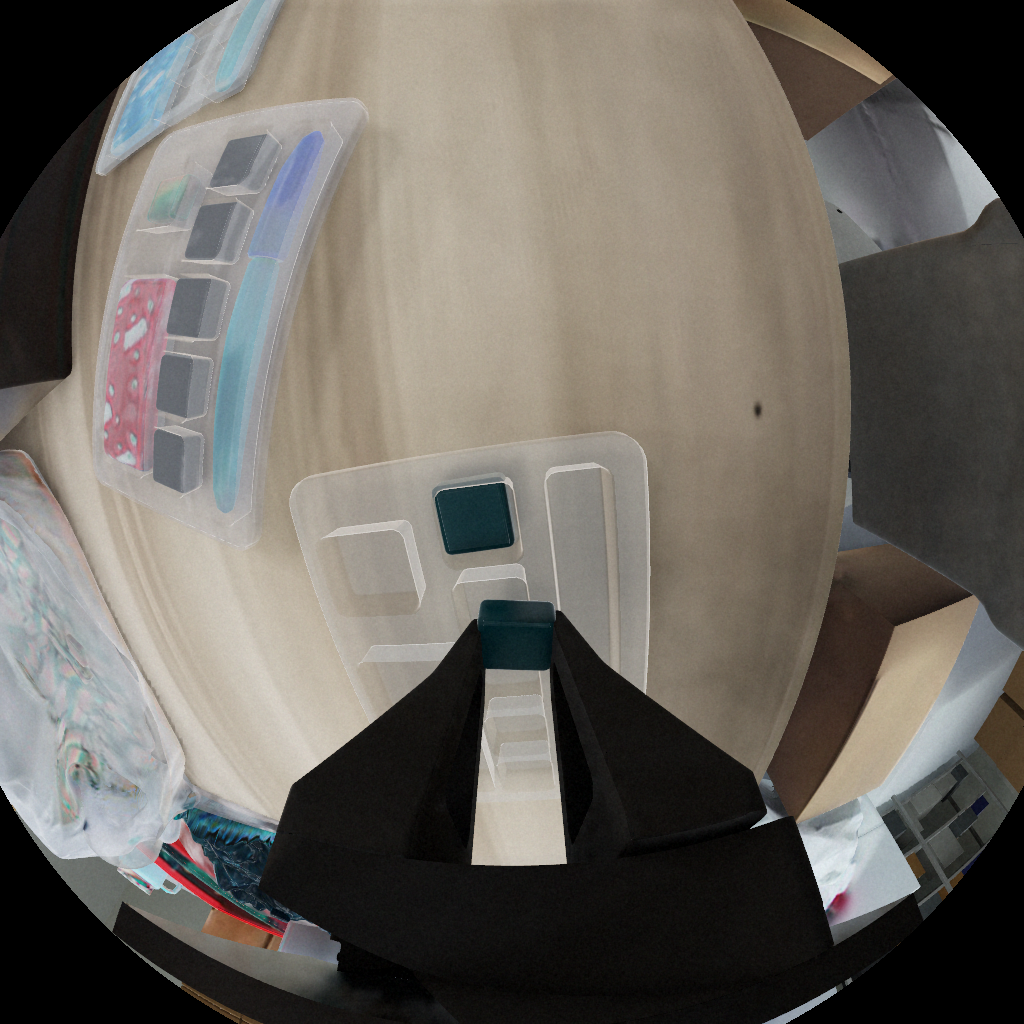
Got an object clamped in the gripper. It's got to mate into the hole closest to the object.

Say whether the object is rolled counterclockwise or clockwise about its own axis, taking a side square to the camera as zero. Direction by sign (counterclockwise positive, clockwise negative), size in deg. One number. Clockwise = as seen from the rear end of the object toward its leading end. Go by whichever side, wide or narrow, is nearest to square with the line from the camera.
0.4

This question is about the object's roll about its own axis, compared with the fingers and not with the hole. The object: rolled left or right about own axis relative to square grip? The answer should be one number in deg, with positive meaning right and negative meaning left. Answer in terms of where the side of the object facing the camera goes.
1.5

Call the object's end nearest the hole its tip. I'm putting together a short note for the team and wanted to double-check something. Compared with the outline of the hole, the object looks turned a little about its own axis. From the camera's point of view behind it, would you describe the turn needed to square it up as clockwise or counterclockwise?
Counterclockwise

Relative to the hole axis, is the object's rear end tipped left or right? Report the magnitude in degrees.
Right, 0.7°

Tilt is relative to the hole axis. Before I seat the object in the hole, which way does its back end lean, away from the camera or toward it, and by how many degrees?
Away from the camera, by 10.2 degrees.

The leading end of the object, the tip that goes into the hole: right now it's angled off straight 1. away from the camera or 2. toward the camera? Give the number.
2

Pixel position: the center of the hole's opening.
(493, 615)

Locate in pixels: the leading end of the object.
(516, 624)

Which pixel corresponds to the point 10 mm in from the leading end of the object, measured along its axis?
(515, 649)

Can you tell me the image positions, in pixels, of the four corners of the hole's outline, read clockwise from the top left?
(449, 584), (526, 576), (535, 643), (464, 648)

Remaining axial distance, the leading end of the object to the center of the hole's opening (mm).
3.5 mm

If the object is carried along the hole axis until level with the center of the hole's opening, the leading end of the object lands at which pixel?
(517, 617)
